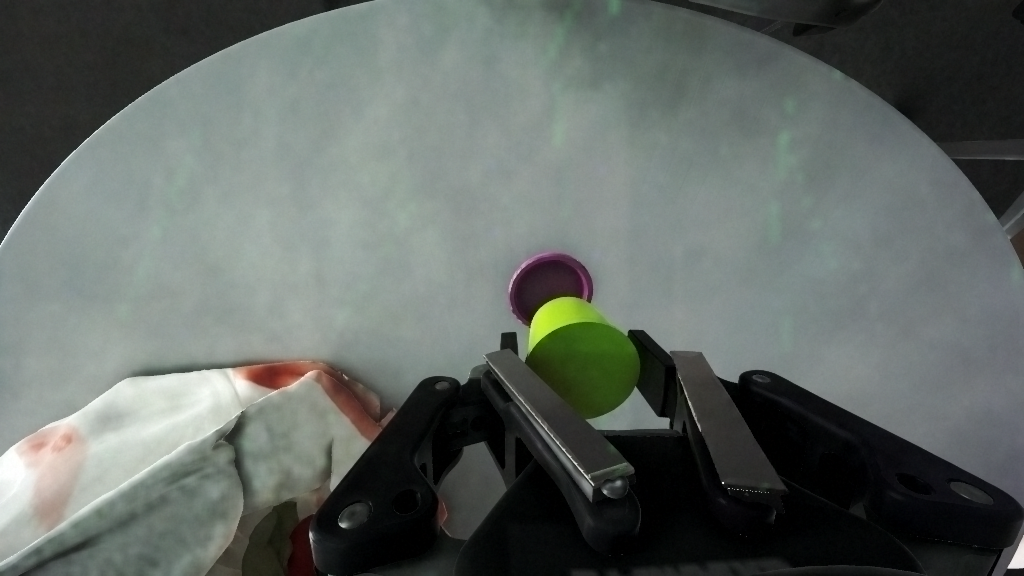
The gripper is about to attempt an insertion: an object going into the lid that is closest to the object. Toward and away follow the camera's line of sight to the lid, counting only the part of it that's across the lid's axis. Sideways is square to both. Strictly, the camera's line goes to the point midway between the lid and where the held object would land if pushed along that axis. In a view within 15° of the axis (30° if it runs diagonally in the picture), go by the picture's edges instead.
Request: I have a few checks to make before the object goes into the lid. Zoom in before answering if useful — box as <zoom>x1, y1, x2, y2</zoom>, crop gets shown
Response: <zoom>460, 230, 620, 390</zoom>
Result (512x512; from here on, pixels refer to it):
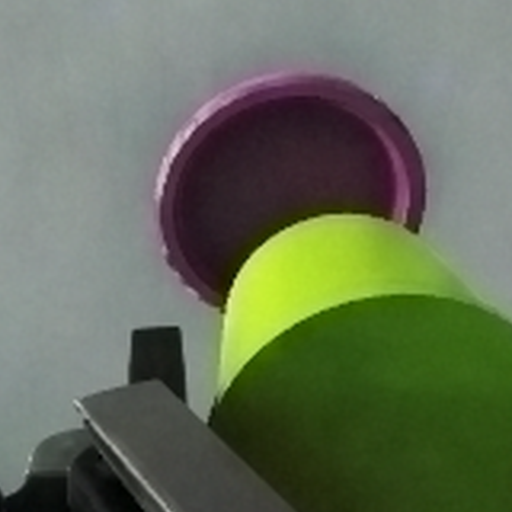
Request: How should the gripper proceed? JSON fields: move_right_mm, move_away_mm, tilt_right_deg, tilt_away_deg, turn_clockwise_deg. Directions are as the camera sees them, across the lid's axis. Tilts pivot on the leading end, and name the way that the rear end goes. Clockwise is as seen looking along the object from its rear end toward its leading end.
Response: {"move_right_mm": -0.9, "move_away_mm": -11.4, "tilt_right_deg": -1, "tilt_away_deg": 1, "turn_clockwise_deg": 0}
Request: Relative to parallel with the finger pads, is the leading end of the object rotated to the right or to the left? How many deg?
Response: 0°
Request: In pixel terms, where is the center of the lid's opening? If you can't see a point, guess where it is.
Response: [290, 205]
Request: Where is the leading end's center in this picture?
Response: [338, 312]
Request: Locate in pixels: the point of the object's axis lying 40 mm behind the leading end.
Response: [393, 429]
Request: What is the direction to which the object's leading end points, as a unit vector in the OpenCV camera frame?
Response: [-0.04, -0.28, 0.96]
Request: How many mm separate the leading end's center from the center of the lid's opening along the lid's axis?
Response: 26.3 mm
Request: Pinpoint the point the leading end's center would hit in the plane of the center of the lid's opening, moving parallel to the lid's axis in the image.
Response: [315, 256]
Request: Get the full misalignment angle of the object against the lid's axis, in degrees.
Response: 2°
